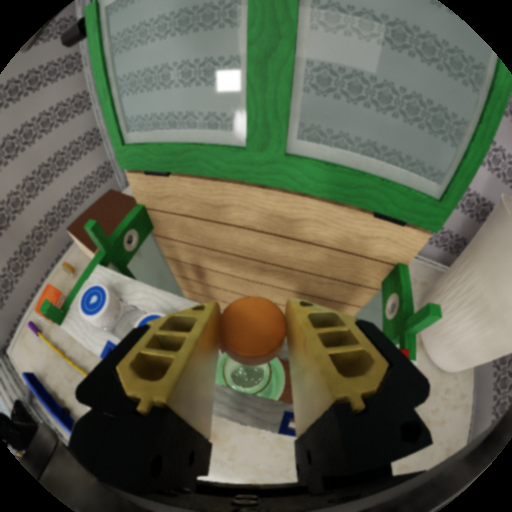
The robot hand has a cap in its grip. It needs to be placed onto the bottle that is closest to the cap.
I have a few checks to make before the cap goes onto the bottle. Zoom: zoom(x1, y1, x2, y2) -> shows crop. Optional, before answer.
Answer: zoom(190, 310, 330, 450)
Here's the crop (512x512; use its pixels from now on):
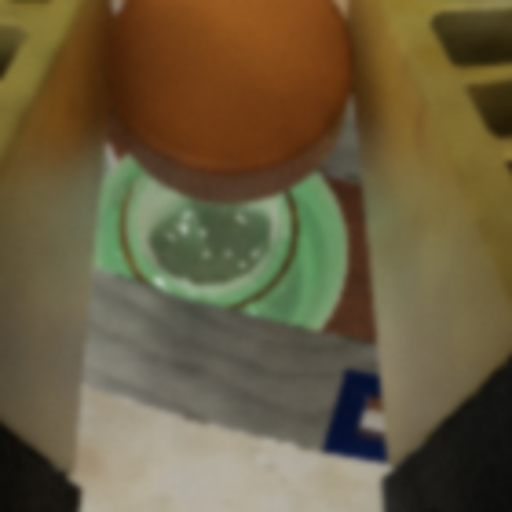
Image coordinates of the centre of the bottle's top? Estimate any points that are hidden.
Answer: (207, 217)
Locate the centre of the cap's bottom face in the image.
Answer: (229, 93)
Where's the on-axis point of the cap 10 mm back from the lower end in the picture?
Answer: (229, 60)
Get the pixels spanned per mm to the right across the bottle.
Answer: 6.6
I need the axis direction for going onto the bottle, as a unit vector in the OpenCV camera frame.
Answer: [-0.02, 0.61, 0.79]
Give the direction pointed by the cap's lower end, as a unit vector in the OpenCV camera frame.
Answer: [0.00, 0.70, 0.71]
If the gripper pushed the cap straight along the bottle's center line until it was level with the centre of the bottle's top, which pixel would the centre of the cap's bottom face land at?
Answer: (228, 138)
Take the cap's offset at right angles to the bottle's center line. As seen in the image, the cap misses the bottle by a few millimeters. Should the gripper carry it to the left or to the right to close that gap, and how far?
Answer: To the left, 3 mm
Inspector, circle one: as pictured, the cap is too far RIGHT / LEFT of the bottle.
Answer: Right
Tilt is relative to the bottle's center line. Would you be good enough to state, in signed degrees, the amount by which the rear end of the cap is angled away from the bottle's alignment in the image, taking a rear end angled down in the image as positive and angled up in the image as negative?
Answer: -6.8°
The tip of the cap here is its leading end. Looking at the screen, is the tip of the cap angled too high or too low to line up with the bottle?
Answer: Too low
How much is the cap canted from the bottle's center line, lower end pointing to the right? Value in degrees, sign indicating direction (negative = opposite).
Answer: 1.1
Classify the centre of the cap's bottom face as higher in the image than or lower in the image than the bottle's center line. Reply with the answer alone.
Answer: Higher
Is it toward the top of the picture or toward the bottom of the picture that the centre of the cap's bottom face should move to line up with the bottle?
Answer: Down
